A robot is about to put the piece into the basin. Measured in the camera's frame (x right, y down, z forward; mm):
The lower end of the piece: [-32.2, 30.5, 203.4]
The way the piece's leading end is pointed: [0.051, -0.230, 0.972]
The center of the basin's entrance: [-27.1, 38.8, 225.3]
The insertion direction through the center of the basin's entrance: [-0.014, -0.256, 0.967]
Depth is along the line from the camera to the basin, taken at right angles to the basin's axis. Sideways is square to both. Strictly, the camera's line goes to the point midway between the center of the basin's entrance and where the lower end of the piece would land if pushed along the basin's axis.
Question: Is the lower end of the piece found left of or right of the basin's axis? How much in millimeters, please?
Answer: left, 9.1 mm
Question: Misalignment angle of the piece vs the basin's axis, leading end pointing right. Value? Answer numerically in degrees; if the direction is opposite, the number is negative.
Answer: 4
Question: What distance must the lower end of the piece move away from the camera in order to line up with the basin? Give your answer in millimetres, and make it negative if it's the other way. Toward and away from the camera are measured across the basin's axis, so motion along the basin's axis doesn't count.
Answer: 11.5
